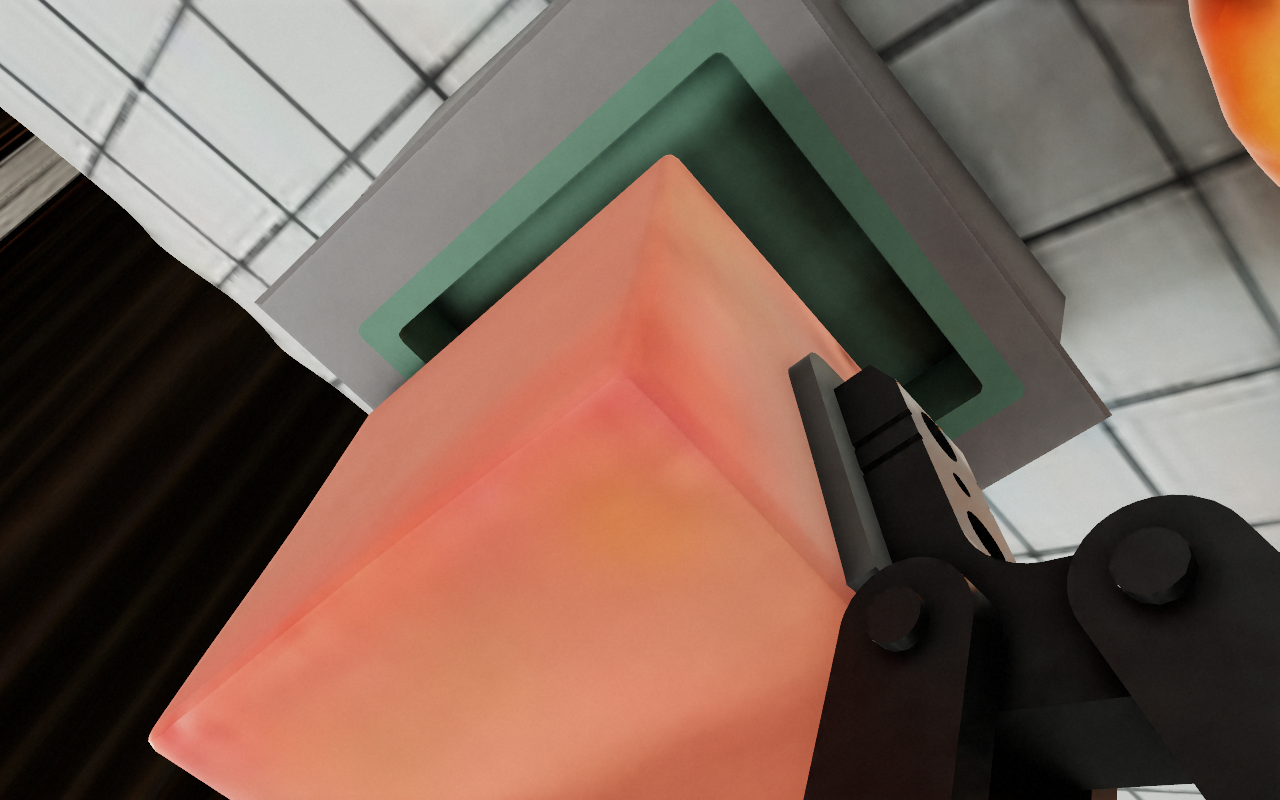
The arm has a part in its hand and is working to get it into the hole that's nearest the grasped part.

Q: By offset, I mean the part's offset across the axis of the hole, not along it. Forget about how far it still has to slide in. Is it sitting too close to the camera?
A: No
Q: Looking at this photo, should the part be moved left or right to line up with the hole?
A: It should be moved right.
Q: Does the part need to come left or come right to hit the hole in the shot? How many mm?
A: Right, 4.8 mm
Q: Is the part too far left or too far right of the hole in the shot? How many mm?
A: Left, 4.8 mm
